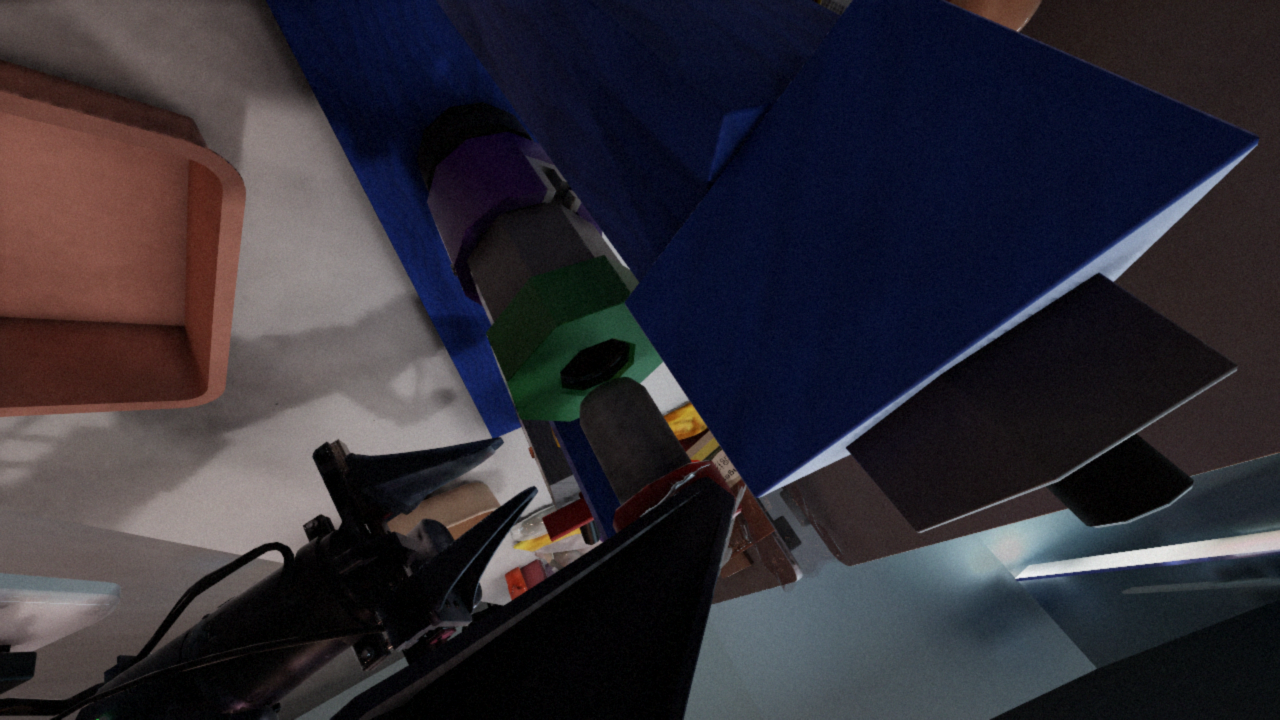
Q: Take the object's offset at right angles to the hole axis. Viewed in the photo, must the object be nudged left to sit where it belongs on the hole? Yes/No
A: No
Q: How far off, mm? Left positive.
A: 1.9 mm
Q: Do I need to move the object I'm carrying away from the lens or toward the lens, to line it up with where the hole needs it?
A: I need to move it away from the lens.
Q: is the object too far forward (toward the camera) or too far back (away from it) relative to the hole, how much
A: too far forward, 2.4 mm
